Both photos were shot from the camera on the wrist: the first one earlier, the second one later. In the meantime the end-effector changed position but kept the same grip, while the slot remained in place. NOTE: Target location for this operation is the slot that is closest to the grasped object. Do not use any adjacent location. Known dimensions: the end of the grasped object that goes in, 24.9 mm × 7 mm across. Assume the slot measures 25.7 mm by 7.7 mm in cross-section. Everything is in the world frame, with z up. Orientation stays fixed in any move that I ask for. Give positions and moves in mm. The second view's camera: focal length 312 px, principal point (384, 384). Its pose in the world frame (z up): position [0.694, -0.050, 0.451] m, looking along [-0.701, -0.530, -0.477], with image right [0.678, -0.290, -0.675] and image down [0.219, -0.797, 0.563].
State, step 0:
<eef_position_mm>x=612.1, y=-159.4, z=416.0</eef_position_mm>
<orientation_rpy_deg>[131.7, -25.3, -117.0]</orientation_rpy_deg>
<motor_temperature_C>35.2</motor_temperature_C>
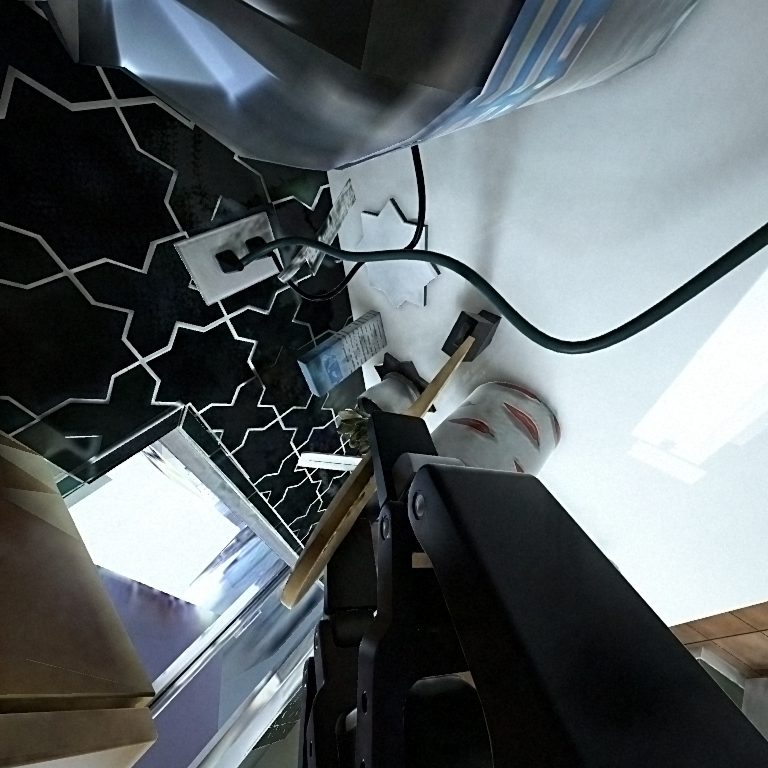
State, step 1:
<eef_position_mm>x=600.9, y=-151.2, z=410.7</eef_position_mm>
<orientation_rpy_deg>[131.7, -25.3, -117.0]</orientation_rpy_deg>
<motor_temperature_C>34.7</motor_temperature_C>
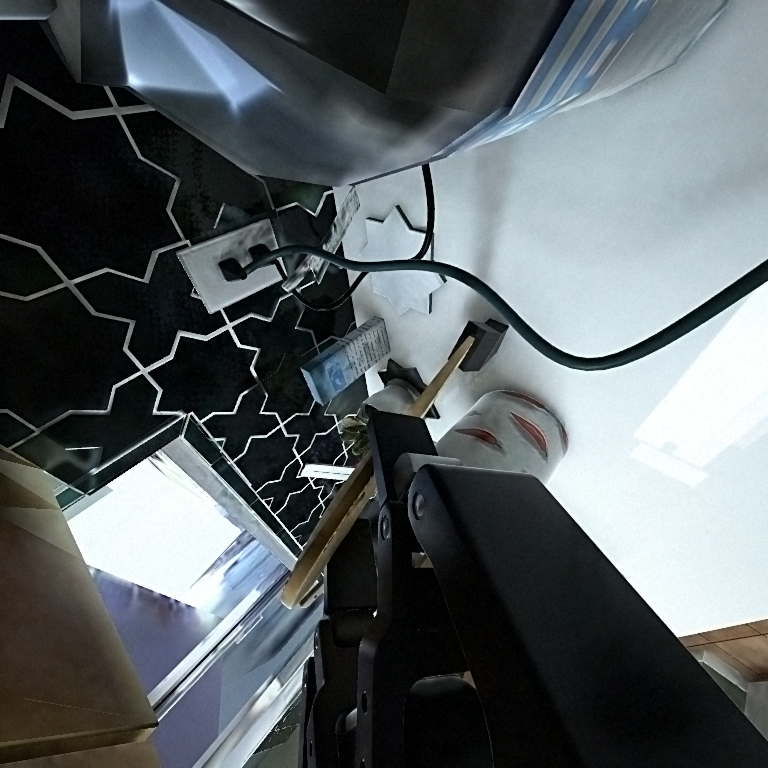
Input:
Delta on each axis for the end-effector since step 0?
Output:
x=-11.2, y=8.2, z=-5.3
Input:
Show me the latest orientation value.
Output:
[131.7, -25.3, -117.0]
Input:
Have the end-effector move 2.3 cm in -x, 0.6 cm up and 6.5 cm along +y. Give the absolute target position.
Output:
x=577.9, y=-86.2, z=416.7
